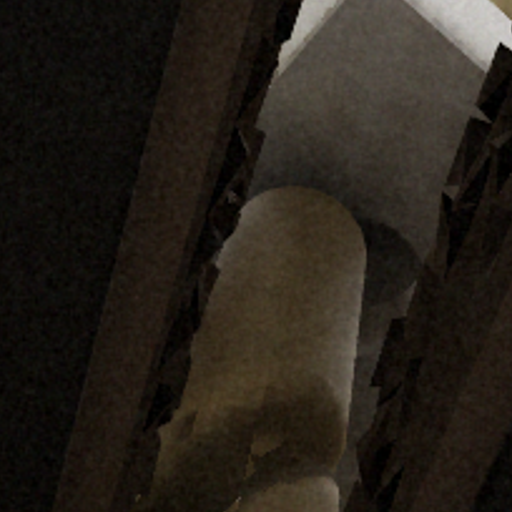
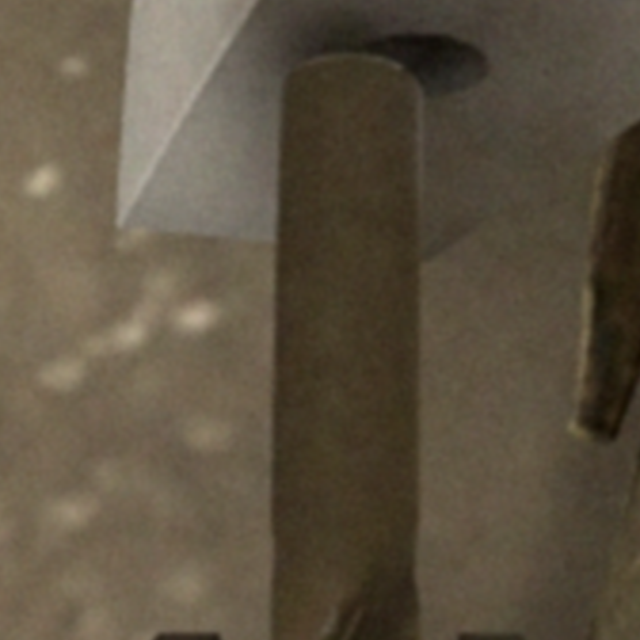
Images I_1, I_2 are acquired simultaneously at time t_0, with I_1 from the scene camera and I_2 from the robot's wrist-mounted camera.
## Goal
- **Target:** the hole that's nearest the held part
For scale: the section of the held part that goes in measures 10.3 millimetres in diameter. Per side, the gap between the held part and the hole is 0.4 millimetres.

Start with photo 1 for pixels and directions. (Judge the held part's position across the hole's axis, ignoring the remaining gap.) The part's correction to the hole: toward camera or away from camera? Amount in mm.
Away from camera, 2.7 mm.
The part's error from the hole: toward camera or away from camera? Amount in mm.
Toward camera, 2.7 mm.
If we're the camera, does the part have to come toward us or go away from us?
away from us
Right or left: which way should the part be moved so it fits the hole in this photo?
right
